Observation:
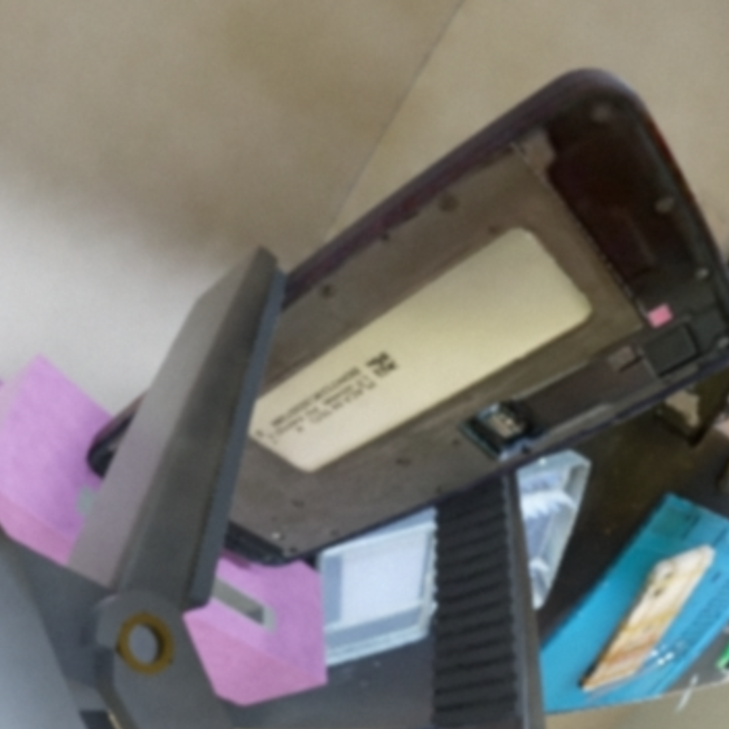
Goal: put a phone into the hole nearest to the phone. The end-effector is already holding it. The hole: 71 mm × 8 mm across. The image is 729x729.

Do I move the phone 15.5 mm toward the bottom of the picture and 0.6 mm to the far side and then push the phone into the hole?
Not yet. Tilt the phone's rear end 13 degrees to the far side, pivoting on its leading end. Then make that move, and push it straight in.
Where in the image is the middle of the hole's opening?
[187, 569]
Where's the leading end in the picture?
[181, 514]
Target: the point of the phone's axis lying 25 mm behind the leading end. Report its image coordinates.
[232, 486]
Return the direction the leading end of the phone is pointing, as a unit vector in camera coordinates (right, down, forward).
[-0.74, 0.45, 0.51]
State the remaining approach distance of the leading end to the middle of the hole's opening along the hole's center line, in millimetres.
7.7 mm
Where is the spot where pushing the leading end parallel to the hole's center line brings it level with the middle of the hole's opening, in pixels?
[163, 523]
